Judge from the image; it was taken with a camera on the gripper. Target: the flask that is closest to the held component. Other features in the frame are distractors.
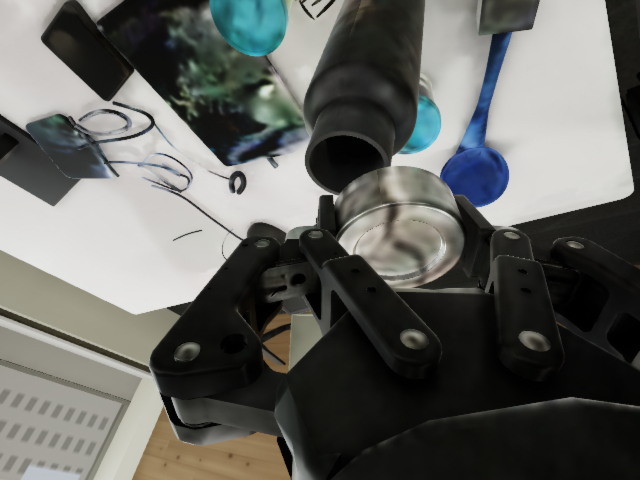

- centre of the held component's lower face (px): (391, 215)
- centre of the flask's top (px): (346, 167)
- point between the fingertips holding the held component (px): (387, 210)
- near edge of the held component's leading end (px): (402, 164)
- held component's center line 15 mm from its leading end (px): (395, 238)
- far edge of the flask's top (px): (343, 197)
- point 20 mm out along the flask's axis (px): (340, 193)
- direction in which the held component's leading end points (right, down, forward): [0.01, -0.73, 0.69]
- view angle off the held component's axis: 43.5°
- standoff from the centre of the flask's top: 36.6 mm
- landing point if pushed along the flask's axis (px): (397, 163)

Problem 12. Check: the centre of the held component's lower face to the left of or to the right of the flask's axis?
right

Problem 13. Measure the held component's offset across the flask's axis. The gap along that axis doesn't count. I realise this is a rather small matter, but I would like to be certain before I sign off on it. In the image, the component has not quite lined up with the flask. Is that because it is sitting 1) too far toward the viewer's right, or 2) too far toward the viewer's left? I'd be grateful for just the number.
1

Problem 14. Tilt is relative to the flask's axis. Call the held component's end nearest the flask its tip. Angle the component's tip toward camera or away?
toward

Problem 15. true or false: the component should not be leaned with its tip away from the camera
true

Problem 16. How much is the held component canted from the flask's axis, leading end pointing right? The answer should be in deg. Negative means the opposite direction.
-10.6

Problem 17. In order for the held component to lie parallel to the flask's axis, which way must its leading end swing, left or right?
right

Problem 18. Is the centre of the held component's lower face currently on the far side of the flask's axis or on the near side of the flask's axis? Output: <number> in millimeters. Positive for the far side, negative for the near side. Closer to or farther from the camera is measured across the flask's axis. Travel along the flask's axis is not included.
-7.9

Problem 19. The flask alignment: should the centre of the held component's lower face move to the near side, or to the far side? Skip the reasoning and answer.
far side
